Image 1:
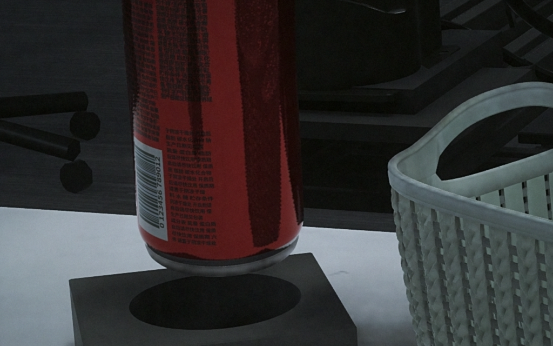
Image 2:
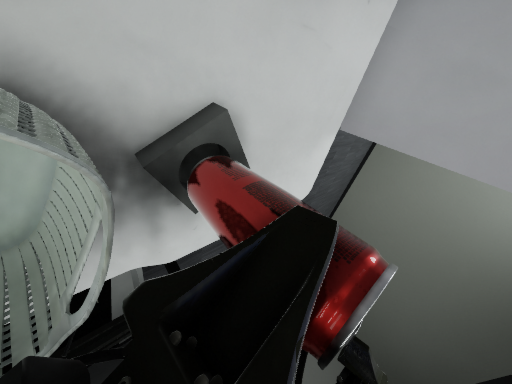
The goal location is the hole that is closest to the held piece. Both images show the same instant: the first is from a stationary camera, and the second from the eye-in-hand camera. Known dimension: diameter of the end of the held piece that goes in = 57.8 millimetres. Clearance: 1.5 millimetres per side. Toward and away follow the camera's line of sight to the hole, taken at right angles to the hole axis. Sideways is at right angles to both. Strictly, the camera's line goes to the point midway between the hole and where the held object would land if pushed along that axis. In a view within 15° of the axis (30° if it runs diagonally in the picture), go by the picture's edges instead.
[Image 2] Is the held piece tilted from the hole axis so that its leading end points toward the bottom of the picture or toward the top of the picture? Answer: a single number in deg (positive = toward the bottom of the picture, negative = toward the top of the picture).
1.0
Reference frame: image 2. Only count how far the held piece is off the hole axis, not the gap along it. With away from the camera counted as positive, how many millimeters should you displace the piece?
3 mm
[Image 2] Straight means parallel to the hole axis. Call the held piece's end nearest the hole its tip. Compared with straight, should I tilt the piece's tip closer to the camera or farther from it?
Closer to the camera.
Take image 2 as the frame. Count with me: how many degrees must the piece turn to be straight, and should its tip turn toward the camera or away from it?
8.1 degrees, toward the camera.
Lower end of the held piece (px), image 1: (222, 244)
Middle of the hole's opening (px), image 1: (215, 300)
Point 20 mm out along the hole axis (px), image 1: (211, 246)
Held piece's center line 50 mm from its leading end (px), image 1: (215, 111)
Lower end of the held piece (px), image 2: (213, 180)
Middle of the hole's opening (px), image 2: (207, 170)
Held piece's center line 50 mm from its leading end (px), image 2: (241, 205)
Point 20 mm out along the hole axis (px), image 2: (216, 179)
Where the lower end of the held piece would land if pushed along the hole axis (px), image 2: (203, 171)
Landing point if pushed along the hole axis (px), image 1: (226, 301)
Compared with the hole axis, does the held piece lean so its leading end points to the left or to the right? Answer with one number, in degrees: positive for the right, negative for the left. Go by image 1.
-1.2
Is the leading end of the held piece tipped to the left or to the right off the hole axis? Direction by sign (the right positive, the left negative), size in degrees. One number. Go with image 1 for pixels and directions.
-1.2
